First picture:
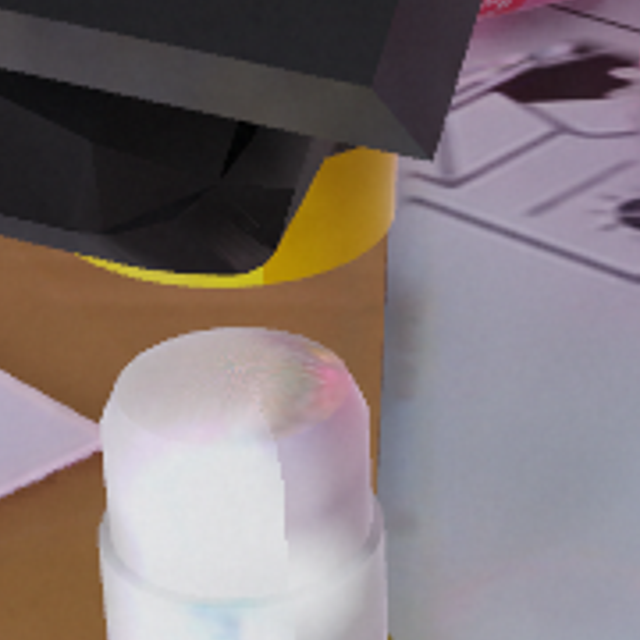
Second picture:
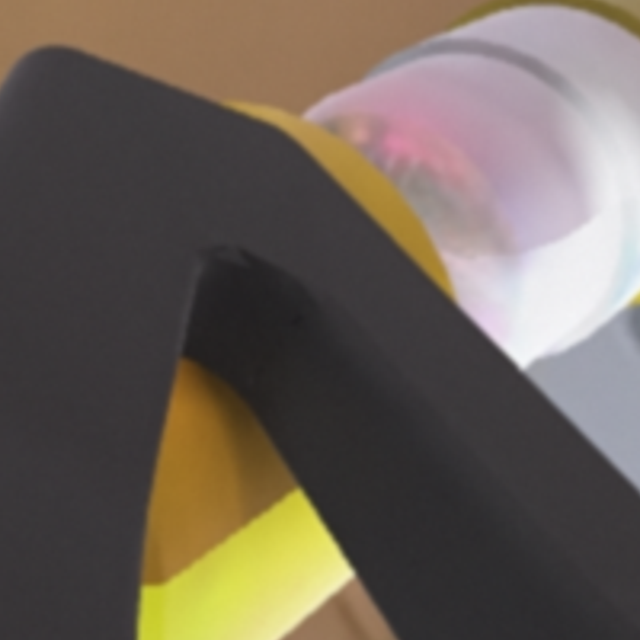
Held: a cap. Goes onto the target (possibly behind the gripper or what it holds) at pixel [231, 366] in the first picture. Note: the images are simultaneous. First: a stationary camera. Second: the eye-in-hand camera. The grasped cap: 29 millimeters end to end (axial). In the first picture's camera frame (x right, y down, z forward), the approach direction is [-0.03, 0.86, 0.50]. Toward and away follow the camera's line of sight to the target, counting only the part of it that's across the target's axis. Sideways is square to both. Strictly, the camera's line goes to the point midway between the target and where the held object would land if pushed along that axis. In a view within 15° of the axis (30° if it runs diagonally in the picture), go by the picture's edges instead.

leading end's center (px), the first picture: (219, 201)
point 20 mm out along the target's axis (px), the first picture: (217, 127)
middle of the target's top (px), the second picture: (371, 259)
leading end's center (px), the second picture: (249, 333)
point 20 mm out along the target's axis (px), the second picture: (187, 365)
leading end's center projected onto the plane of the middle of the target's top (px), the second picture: (371, 262)
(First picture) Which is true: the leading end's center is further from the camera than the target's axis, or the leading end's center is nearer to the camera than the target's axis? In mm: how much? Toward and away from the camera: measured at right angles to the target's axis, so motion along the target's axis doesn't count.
nearer, 0.1 mm
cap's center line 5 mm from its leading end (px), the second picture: (200, 359)
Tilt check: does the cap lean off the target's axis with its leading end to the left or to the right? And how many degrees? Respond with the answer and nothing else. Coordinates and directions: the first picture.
left, 2.8 deg
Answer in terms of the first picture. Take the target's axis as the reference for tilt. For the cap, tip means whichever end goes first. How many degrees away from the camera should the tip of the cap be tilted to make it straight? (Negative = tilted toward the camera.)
-1.6°
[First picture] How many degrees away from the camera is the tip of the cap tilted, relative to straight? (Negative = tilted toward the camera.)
1.6°
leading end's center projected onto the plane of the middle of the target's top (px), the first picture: (230, 367)
